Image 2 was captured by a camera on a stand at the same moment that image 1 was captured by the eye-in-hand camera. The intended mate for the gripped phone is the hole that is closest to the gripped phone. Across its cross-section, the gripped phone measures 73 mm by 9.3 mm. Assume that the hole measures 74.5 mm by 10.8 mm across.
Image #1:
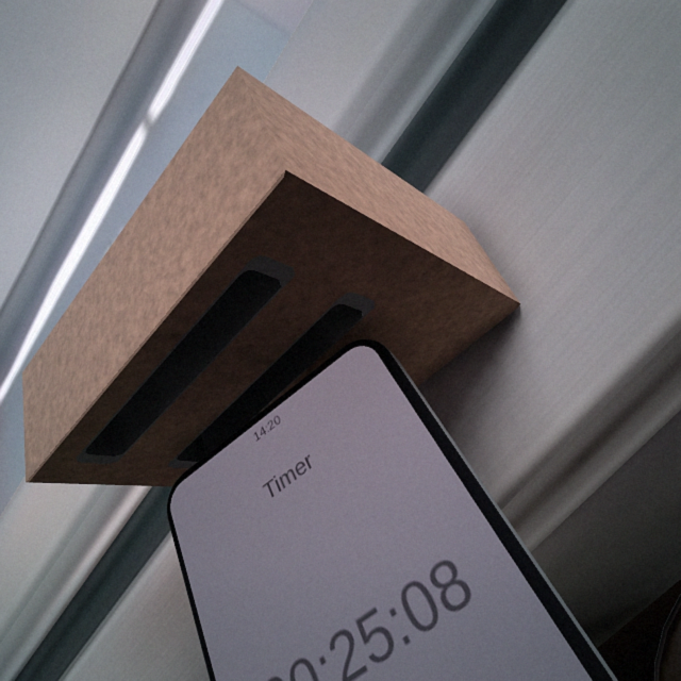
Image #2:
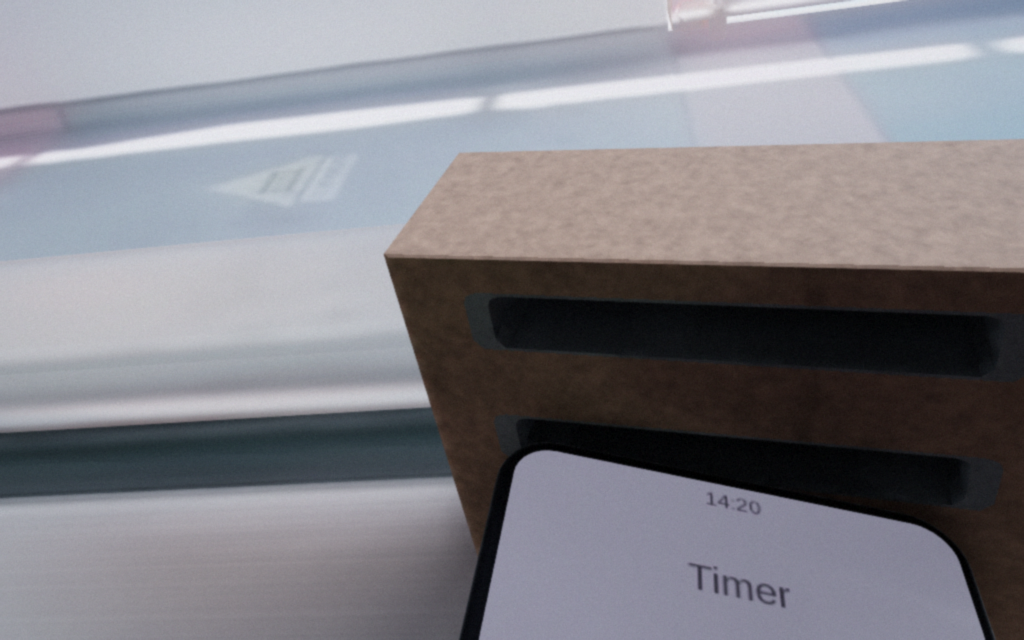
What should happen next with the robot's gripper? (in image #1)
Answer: Swing the gripped phone's back end 5.4° left and 6.1° away from the camera, pivoting on its leading end. Turn it 16.6° counterclockwise, as seen from its back end. Move the gripped phone 0.8 mm away from the camera. Then push it straight in.
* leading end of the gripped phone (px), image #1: (269, 415)
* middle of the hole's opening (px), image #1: (262, 392)
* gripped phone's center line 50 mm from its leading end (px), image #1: (348, 593)
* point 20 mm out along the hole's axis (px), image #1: (282, 456)
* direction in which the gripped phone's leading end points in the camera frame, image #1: [-0.41, -0.67, 0.61]
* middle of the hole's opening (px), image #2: (723, 458)
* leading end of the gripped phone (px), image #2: (722, 492)
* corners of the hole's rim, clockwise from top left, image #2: (513, 417), (973, 459), (962, 506), (523, 458)
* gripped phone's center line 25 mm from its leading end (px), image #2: (730, 629)
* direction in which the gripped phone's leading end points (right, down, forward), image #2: [0.16, -0.60, 0.78]
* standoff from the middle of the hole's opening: 7.8 mm
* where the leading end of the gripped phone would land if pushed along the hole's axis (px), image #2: (726, 456)
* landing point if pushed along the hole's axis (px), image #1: (261, 391)
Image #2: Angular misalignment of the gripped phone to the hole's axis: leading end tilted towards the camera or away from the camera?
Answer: away
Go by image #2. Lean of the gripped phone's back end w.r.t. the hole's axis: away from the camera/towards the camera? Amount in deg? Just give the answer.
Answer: towards, 1.5°
